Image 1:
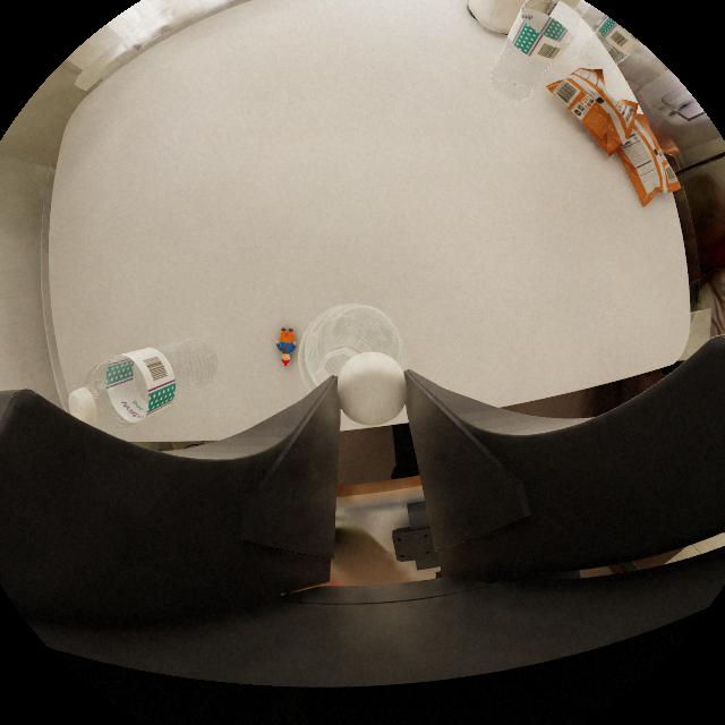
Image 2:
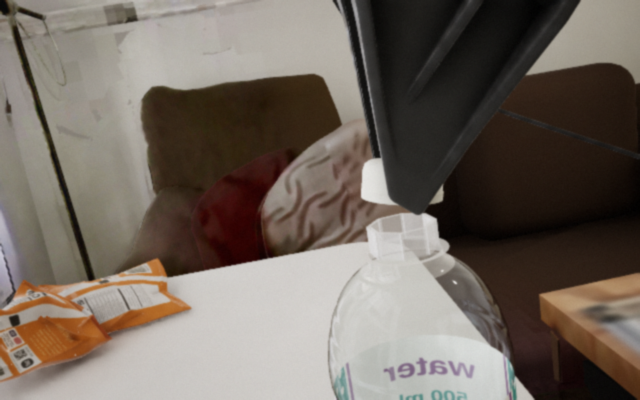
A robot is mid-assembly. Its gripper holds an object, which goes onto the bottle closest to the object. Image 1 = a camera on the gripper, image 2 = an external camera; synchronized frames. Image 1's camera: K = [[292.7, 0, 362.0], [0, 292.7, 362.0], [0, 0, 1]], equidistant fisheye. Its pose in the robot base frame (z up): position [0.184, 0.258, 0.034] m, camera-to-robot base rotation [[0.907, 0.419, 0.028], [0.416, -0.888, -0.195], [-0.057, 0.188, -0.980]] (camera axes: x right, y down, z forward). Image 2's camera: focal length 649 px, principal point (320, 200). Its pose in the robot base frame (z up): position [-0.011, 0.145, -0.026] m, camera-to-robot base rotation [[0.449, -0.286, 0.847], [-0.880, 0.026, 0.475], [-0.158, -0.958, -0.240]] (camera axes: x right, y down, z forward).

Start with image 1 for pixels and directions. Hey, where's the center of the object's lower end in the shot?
(371, 384)
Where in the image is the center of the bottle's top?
(341, 376)
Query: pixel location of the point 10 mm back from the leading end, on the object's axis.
(372, 394)
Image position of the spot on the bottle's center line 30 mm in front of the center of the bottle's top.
(330, 396)
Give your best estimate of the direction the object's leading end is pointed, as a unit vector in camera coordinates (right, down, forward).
[-0.01, -0.35, 0.94]
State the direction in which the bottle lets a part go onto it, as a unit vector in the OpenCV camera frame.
[0.06, -0.19, 0.98]
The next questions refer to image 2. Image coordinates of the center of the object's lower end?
(401, 197)
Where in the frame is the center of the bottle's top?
(400, 223)
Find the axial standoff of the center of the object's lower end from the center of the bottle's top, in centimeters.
0.52 cm
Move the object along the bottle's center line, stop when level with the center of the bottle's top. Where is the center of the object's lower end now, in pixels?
(403, 211)
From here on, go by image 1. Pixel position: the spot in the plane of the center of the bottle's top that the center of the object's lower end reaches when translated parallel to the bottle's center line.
(371, 381)
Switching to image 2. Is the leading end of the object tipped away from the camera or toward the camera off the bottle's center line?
toward
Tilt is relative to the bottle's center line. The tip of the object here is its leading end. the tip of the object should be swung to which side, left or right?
right
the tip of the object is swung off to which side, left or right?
left
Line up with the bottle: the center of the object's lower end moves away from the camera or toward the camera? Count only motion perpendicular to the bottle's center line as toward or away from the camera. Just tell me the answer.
toward
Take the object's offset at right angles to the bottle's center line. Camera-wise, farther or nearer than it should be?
Farther
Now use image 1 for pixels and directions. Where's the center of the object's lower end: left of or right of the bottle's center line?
right
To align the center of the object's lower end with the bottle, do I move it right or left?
left
